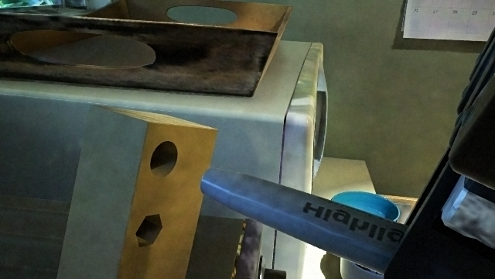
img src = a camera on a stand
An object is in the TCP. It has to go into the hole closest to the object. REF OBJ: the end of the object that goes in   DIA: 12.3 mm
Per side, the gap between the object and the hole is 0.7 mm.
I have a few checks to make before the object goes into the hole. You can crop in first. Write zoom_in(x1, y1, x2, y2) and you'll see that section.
zoom_in(60, 0, 330, 270)
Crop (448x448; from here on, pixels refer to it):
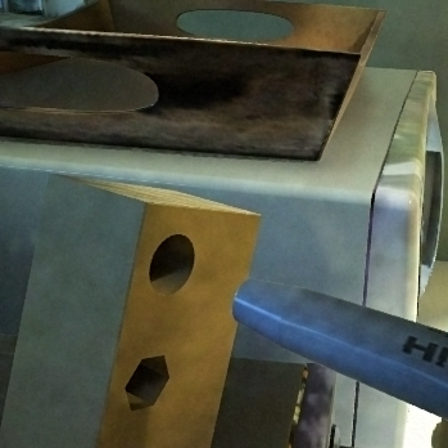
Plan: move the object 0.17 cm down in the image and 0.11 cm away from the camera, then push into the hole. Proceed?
No. That move goes the wrong way. Tilt the object's back end 4° towards the camera, pivoting on its leading end. Move the object 0.17 cm up in the image and 0.11 cm away from the camera. Then slide it straight in.
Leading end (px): (245, 299)
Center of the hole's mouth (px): (172, 264)
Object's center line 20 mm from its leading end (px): (332, 332)
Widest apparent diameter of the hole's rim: 64 px
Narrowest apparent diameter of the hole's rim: 42 px
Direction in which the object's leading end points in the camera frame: [-0.86, -0.26, 0.45]
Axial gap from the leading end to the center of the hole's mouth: 2.17 cm
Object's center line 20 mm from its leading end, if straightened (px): (329, 330)
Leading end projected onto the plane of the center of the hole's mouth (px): (166, 271)
